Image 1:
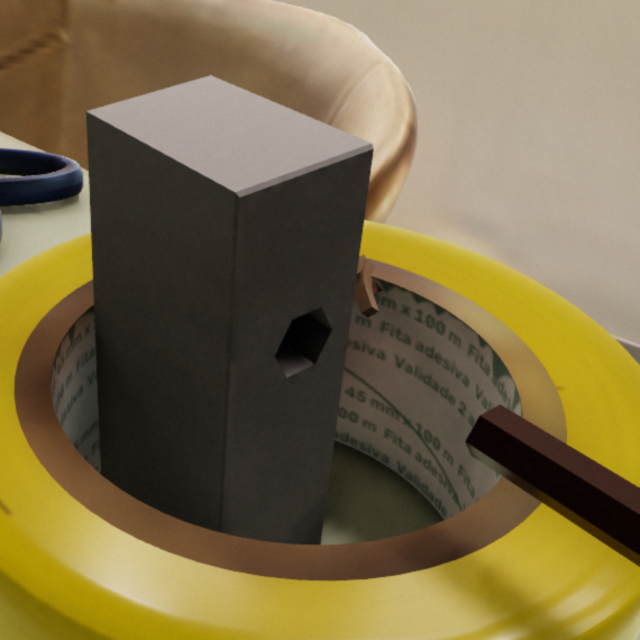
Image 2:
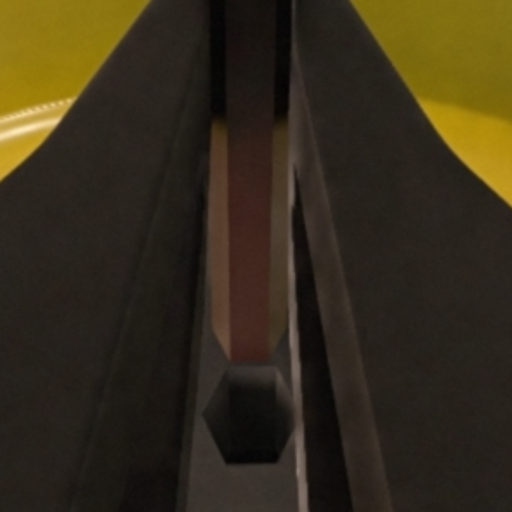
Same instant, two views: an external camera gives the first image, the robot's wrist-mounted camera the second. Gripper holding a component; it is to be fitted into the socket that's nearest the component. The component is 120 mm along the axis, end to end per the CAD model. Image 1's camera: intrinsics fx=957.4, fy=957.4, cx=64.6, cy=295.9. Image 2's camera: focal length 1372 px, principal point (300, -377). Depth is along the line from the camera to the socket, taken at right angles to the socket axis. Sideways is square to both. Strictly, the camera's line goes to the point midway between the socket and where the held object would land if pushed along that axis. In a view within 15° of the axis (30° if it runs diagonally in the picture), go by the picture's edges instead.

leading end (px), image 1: (484, 429)
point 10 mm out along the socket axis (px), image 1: (352, 374)
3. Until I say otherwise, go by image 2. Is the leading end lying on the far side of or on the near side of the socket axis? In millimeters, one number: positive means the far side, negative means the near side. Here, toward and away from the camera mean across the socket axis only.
-5.0
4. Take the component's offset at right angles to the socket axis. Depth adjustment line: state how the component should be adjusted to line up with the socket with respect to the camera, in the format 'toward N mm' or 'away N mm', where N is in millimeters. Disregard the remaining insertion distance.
away 5.0 mm
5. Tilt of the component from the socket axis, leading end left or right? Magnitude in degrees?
left, 1°
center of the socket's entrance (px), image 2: (251, 414)
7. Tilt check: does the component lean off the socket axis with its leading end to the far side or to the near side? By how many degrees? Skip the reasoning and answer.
far side, 1°
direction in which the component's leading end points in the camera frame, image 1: [-0.52, -0.43, 0.74]
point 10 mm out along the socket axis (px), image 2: (250, 375)
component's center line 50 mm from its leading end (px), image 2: (251, 40)
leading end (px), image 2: (249, 328)
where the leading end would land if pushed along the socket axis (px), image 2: (252, 459)
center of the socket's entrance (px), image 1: (304, 342)
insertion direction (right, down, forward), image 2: [-0.01, 0.79, 0.61]
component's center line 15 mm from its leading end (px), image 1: (593, 498)
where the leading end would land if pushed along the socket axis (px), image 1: (306, 316)
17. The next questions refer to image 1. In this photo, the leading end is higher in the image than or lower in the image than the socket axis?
higher
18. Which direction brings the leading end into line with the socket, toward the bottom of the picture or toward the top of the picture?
down
